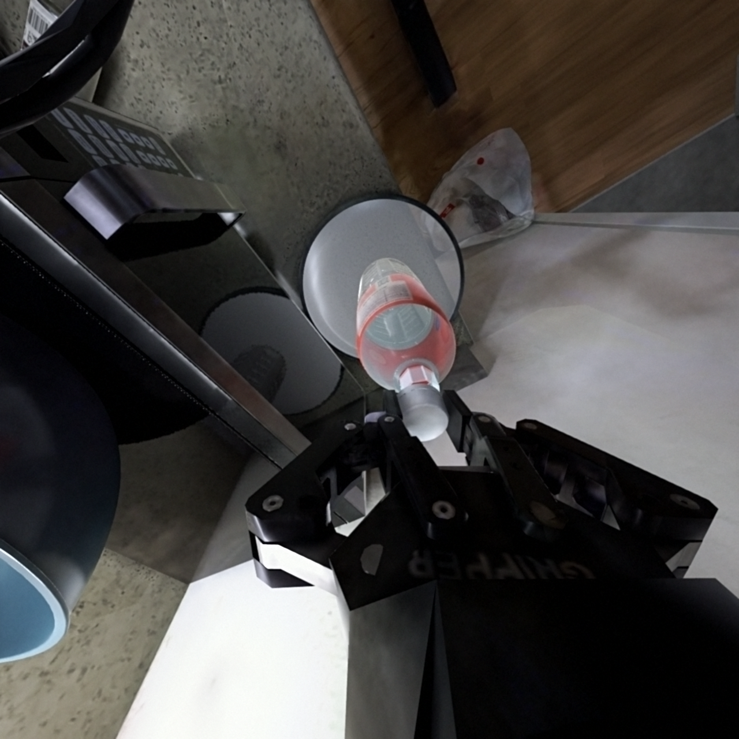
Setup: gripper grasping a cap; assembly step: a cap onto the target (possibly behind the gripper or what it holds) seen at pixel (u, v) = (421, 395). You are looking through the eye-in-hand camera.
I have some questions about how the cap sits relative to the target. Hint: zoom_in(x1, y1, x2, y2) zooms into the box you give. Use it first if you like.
zoom_in(380, 350, 480, 450)
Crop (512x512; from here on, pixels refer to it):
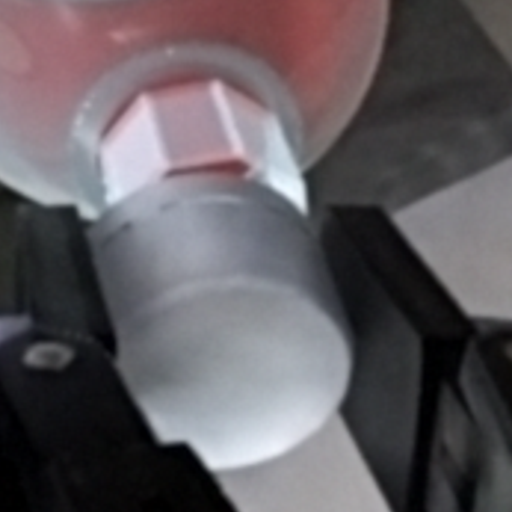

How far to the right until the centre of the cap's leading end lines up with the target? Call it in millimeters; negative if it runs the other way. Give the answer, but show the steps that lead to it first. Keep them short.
Leading end at [193, 270], target at [211, 233]
Gap along the axis ≈ 3.5 mm
Pushed straight on, it lands at [189, 253]
Its miss has a component of 26.2 px to the left
Scale that way ≈ 7.92 px/mm
Offset = 26.2 / 7.92 = 3.3 mm
=> 3.3

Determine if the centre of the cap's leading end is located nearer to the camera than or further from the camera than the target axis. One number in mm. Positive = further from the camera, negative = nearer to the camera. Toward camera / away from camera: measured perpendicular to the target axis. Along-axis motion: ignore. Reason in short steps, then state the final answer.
Leading end at [193, 270], target at [211, 233]
Gap along the axis ≈ 3.5 mm
Pushed straight on, it lands at [189, 253]
Its miss has a component of 14.1 px further from the camera
Scale that way ≈ 6.24 px/mm
Offset = 14.1 / 6.24 = 2.3 mm
=> 2.3

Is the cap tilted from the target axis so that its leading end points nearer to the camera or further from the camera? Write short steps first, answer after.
Leading end at [193, 270]
20 mm back along its center line: [224, 384]
If it were straight, that would be at [223, 378]
The difference has a component of 5.9 px further from the camera
At about 6.58 px/mm, that's 5.9 / 6.58 = 0.9 mm
Its tail end leans asin(0.9 / 20) = 3° that way, so its leading end points nearer to the camera
=> nearer
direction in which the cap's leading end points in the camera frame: [-0.02, -0.54, 0.84]
